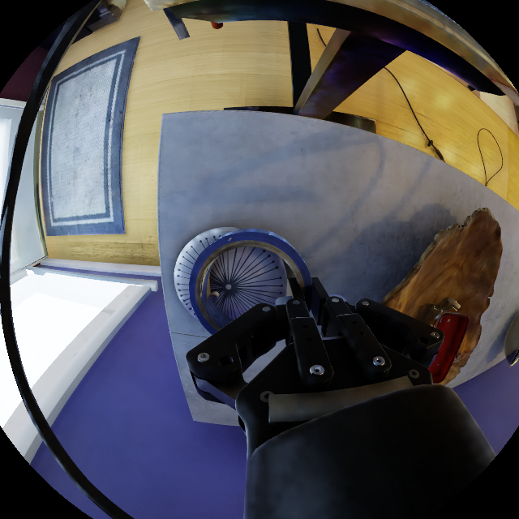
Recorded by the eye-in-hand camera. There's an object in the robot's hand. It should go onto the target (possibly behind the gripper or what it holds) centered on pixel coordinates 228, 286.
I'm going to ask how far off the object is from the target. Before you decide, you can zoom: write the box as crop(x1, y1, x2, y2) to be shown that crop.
crop(120, 150, 380, 410)
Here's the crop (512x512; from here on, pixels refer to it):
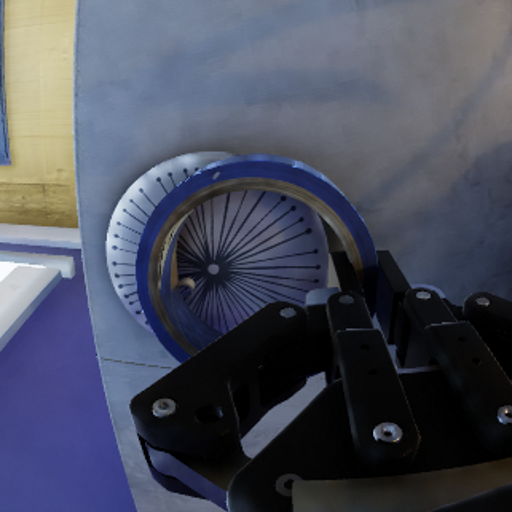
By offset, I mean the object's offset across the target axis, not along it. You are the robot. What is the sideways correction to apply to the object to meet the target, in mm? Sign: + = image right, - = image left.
-18.9 mm
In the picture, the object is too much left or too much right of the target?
Too much right
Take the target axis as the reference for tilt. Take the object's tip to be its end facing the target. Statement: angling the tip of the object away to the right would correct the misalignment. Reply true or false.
false
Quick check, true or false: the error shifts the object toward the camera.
True
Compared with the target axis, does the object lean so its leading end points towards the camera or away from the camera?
Away
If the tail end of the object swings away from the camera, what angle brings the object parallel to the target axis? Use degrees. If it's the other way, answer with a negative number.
6
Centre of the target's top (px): (214, 269)
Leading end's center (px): (258, 265)
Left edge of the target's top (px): (105, 248)
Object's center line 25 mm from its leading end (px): (255, 289)
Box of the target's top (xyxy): [106, 156, 329, 358]
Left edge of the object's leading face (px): (150, 245)
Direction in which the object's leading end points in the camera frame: [0.00, -0.24, 0.97]
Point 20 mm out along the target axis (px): (208, 291)
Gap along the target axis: 6.9 mm
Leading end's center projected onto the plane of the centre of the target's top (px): (258, 258)
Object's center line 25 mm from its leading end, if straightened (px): (256, 295)
